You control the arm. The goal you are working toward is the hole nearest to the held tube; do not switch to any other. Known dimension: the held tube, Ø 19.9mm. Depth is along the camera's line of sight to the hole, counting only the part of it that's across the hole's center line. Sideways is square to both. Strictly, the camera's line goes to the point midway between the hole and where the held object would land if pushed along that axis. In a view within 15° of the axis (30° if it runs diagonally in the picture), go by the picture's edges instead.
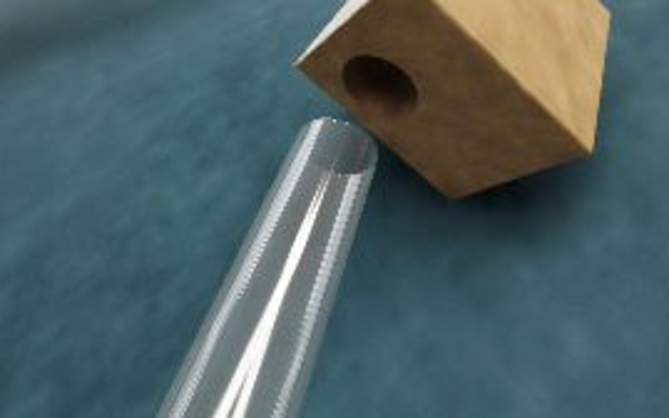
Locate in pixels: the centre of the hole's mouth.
(379, 88)

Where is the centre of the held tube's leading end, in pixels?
(337, 147)

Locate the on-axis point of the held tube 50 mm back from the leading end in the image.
(241, 389)

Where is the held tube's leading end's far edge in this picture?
(325, 170)

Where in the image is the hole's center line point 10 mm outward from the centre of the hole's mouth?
(363, 113)

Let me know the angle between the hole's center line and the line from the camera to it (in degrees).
52.0°

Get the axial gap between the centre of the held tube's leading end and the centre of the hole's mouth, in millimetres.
23.8 mm

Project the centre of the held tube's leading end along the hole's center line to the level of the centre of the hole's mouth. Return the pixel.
(379, 81)

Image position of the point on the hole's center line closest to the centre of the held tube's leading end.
(338, 154)

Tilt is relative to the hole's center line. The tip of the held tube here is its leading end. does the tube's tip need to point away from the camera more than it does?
no

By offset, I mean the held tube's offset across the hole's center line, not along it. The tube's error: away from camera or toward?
Toward the camera.

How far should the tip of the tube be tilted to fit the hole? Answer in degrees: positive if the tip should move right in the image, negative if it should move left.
+8.2°

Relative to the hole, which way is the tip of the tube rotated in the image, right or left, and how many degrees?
Left, 8.2 degrees

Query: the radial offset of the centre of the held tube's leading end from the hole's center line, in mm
2.7 mm

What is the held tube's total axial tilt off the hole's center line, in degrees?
12.0°
